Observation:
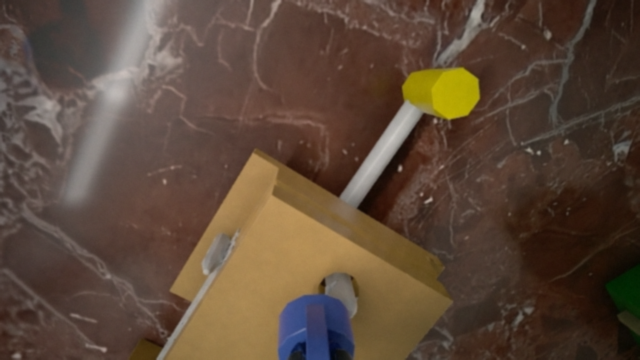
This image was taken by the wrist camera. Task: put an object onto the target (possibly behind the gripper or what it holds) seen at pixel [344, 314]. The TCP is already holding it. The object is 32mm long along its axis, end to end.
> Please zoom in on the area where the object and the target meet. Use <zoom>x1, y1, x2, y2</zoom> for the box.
<zoom>250, 230, 380, 360</zoom>
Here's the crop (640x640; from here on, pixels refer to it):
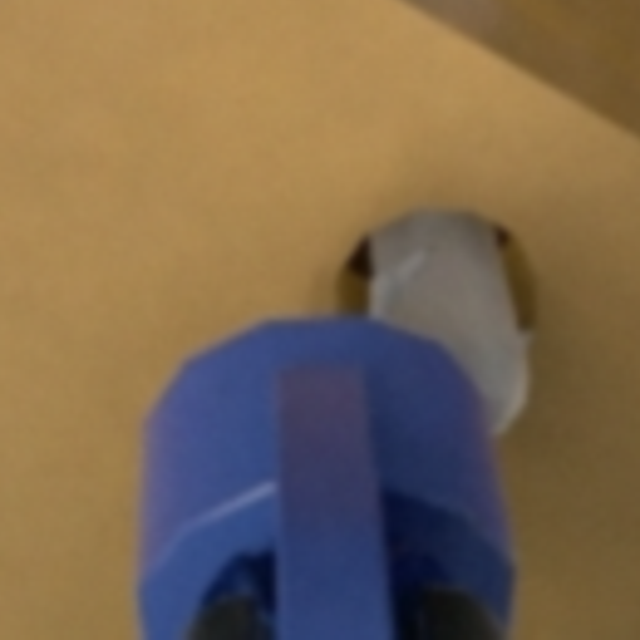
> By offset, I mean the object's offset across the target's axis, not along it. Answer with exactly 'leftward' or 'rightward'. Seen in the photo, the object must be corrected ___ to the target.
rightward
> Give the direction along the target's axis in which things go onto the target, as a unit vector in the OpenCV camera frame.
[-0.05, -0.27, 0.96]
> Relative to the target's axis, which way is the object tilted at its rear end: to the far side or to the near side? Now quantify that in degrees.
far side, 12 degrees
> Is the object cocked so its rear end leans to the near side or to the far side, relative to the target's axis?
far side
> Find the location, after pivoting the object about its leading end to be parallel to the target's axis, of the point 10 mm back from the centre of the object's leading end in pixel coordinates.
x=323, y=550
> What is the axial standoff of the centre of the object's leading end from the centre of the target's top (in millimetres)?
2.3 mm
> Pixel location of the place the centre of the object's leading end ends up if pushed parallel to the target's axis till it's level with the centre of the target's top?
x=316, y=412
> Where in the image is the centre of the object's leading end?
x=317, y=436
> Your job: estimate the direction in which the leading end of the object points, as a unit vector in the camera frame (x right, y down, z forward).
[-0.06, -0.47, 0.88]
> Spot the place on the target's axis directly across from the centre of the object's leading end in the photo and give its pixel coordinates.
x=467, y=438
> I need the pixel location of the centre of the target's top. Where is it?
x=463, y=414
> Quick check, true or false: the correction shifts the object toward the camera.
False
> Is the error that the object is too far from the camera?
No
